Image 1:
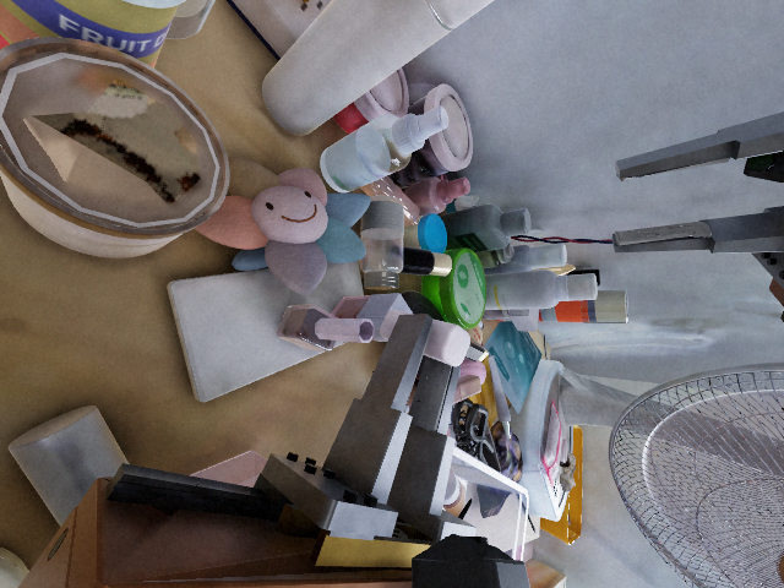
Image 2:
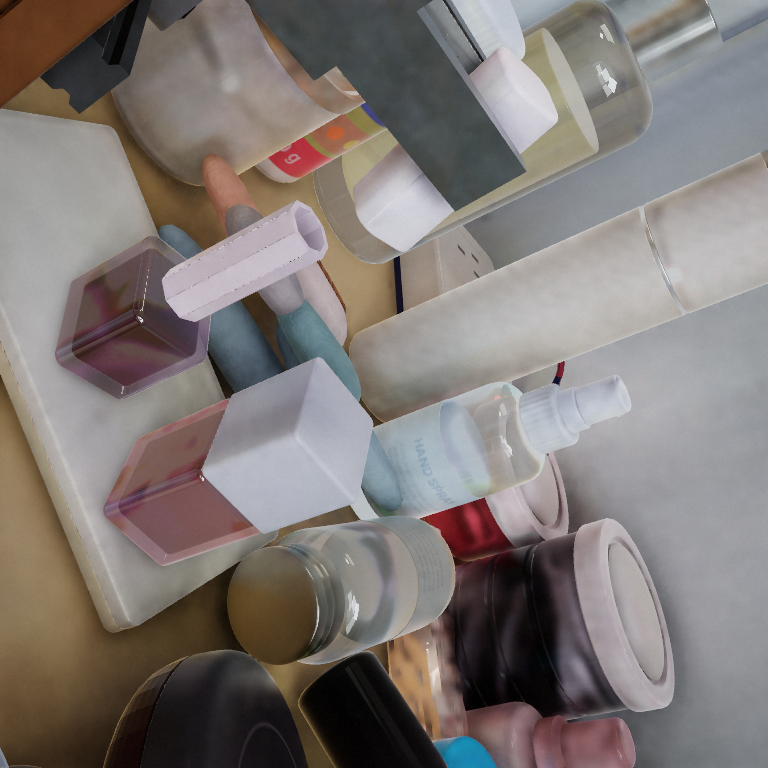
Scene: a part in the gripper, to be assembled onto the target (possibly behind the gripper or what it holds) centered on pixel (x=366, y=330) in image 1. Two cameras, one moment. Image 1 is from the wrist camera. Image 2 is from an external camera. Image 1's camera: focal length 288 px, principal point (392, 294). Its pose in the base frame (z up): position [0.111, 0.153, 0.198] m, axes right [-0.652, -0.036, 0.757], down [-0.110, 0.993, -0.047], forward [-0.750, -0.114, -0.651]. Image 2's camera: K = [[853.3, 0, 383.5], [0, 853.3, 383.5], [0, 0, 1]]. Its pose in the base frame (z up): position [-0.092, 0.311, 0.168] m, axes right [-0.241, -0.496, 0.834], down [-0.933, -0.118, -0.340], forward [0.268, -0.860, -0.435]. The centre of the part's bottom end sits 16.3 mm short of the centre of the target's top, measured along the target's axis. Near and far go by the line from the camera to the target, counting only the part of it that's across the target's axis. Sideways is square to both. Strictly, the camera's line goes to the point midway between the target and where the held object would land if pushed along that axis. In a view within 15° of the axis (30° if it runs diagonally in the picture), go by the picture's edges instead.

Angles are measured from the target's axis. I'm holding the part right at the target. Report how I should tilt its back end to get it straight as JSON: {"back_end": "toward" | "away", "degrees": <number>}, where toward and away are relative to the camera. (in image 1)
{"back_end": "away", "degrees": 10}
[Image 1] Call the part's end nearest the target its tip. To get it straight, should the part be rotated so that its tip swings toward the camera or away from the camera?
Toward the camera
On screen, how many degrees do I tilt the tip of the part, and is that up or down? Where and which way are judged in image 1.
10°, down
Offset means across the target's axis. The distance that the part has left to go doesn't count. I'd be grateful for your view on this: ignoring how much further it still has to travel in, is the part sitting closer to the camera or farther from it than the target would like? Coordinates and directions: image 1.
farther
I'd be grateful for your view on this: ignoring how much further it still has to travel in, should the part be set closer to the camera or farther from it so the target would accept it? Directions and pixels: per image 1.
closer
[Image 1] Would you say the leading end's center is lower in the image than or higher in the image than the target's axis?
higher
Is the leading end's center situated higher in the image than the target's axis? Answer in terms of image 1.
yes
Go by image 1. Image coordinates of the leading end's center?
(393, 326)
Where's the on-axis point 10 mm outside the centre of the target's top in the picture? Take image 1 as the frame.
(379, 331)
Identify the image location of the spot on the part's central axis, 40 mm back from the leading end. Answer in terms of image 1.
(451, 344)
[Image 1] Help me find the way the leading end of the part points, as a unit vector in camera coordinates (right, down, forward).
[-0.61, -0.11, 0.78]
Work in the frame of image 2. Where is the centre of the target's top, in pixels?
(309, 229)
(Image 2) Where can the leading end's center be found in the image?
(380, 218)
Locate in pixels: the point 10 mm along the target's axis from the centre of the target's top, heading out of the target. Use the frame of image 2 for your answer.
(345, 210)
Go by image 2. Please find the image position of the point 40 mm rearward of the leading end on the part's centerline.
(517, 94)
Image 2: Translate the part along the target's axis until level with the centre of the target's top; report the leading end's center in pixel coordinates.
(321, 248)
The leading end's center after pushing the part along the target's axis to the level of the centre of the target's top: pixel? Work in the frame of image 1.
(371, 325)
